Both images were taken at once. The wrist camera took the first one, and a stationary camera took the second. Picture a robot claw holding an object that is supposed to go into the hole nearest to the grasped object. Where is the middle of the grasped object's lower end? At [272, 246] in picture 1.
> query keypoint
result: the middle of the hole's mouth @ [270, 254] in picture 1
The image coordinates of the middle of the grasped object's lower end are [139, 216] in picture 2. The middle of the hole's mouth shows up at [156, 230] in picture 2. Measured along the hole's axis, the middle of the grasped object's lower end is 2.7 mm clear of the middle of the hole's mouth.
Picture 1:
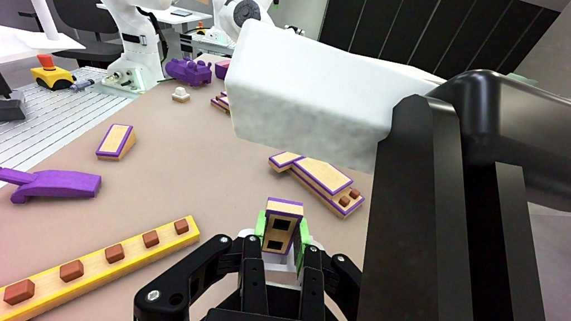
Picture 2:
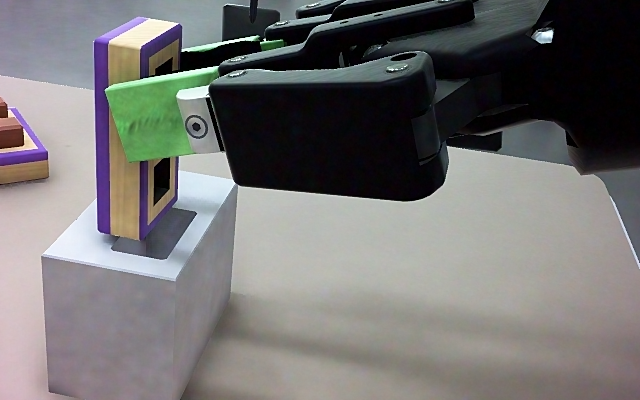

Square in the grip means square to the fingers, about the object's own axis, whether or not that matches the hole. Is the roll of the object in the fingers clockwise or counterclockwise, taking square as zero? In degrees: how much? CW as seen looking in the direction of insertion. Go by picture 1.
1° counterclockwise
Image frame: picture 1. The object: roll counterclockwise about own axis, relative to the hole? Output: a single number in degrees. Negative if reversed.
-3
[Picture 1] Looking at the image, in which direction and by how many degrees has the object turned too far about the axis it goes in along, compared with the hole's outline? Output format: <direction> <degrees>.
clockwise 3
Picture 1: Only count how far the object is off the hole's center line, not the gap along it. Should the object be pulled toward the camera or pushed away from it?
pulled
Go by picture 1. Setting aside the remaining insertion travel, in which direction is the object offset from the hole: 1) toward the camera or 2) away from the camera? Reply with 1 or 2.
2
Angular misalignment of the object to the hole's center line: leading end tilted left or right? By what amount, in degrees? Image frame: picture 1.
0°
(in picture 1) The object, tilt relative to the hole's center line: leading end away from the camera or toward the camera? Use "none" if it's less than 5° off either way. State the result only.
none
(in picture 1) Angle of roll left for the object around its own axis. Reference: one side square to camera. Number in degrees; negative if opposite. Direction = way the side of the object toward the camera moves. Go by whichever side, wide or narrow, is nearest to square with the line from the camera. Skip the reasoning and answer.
-11
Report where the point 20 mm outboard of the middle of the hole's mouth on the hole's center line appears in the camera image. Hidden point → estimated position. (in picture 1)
[273, 243]
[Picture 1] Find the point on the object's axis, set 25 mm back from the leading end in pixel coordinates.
[277, 232]
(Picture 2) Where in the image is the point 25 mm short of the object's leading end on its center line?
[139, 148]
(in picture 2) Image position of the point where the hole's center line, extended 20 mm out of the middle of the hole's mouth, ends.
[157, 176]
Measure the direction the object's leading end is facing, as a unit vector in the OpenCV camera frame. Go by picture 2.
[-0.10, 0.89, 0.44]
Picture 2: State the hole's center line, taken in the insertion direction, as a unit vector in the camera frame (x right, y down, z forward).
[-0.11, 0.89, 0.45]
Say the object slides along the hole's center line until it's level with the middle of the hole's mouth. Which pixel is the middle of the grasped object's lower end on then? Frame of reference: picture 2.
[139, 223]
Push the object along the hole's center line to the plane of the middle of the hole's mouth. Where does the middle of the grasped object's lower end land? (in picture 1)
[272, 248]
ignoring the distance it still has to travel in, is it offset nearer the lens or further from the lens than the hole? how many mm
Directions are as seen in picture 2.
further from the lens, 4.2 mm
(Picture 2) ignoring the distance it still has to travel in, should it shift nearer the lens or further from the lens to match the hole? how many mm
nearer the lens, 4.2 mm
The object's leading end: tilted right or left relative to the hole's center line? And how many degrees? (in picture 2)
0°
